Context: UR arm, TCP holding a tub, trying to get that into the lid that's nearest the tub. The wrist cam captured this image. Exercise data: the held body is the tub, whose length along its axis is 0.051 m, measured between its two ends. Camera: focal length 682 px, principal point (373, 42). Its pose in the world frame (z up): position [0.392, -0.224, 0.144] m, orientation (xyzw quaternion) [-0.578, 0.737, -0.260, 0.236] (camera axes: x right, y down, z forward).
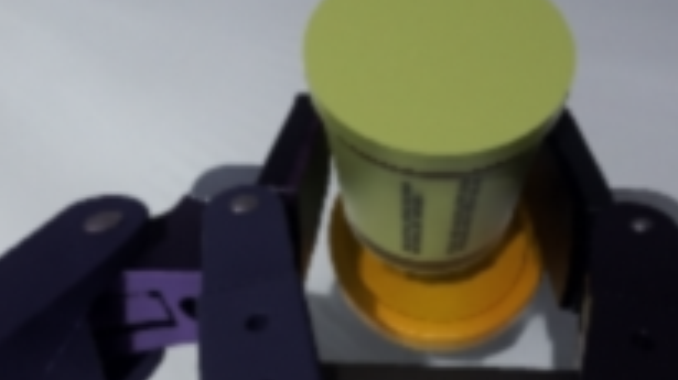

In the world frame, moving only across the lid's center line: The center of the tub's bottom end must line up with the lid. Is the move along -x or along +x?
-x
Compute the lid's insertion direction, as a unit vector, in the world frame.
[0.00, 0.00, -1.00]
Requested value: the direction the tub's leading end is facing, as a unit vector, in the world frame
[-0.03, 0.03, -1.00]
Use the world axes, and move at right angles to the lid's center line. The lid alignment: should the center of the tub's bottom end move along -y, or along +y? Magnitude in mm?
1.3 mm -y
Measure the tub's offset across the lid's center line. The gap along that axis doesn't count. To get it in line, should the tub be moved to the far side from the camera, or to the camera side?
To the camera side, 3.3 mm.
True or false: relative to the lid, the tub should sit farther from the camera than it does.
False
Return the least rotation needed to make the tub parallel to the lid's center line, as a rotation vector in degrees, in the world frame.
[-1, -2, 0]
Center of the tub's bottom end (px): (426, 196)
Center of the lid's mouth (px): (436, 227)
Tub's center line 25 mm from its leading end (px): (430, 132)
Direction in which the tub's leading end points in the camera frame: [0.03, 0.68, 0.73]
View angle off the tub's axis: 30 deg
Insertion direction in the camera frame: [0.05, 0.66, 0.75]
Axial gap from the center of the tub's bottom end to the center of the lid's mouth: 8.2 mm
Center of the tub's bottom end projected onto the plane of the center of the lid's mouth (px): (426, 213)
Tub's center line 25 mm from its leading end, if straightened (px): (428, 135)
